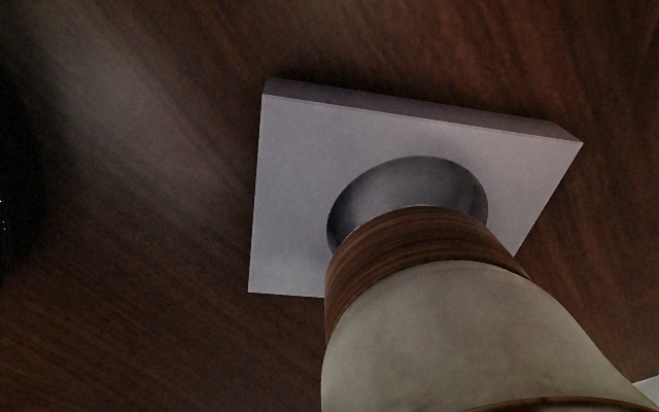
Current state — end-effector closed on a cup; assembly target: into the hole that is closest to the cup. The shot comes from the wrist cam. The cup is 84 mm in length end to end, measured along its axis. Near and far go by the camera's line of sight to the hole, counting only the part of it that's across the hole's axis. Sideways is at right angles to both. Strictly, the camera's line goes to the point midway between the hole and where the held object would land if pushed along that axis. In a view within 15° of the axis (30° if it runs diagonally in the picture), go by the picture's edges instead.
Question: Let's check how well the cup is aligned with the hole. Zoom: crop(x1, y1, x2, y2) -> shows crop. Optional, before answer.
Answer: crop(269, 22, 659, 412)
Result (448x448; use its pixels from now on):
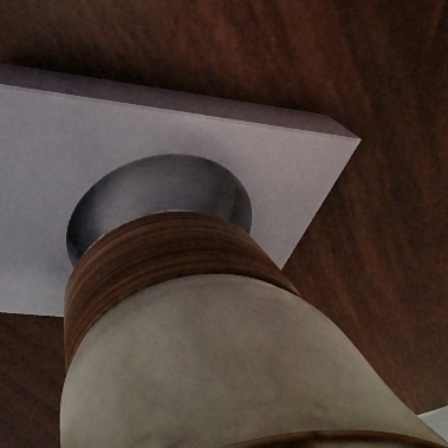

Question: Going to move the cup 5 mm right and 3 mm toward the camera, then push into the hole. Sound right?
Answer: Not yet. Tilt the cup's back end 8 degrees away from the camera, pivoting on its leading end. Then make that move, and guide it straight in.
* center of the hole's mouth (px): (158, 237)
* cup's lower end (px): (162, 291)
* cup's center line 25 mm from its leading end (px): (182, 344)
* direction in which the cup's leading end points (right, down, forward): [-0.04, -0.45, 0.89]
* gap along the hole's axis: 24 mm
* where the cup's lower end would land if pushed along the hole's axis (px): (147, 246)
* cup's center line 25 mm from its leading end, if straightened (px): (182, 352)
